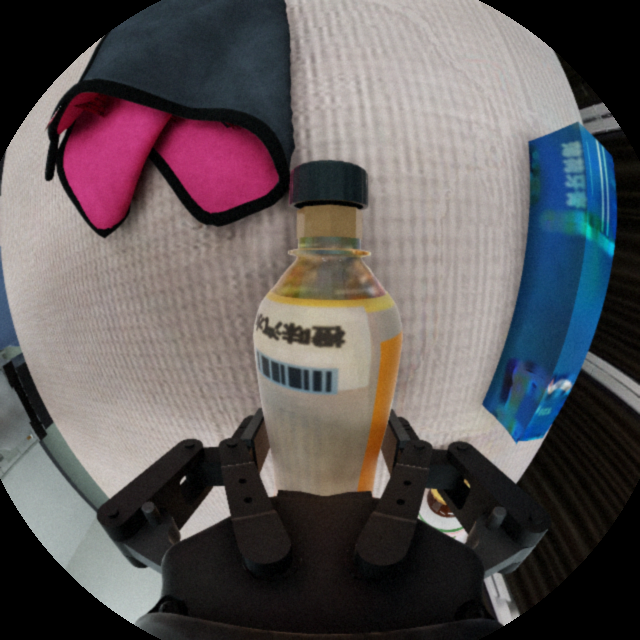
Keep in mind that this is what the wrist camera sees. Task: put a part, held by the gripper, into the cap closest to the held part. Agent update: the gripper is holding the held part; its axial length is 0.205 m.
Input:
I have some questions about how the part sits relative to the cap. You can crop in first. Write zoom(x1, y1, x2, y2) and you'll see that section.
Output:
zoom(180, 170, 410, 400)
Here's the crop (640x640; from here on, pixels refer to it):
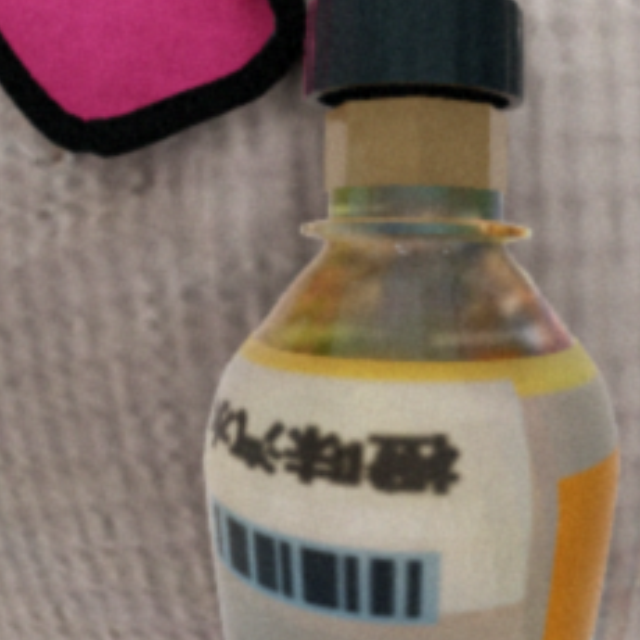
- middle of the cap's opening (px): (414, 101)
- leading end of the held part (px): (416, 113)
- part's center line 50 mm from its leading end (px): (412, 448)
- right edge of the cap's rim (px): (510, 104)
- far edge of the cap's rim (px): (414, 114)
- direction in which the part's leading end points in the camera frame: [0.01, -0.96, -0.26]
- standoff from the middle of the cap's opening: 0.2 cm
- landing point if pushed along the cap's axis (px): (416, 101)
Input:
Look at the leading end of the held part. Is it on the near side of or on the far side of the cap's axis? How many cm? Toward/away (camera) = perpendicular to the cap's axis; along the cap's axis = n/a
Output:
Unclear from this view: somewhere between 0.2 cm to the near side and 0.9 cm to the far side. A closer look or another angle would help.
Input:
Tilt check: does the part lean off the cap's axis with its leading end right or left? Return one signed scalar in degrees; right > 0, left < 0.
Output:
0
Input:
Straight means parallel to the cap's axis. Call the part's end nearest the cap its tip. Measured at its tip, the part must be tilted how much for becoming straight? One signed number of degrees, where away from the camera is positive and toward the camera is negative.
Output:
-2°
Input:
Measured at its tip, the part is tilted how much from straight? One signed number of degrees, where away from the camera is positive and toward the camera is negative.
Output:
+2°
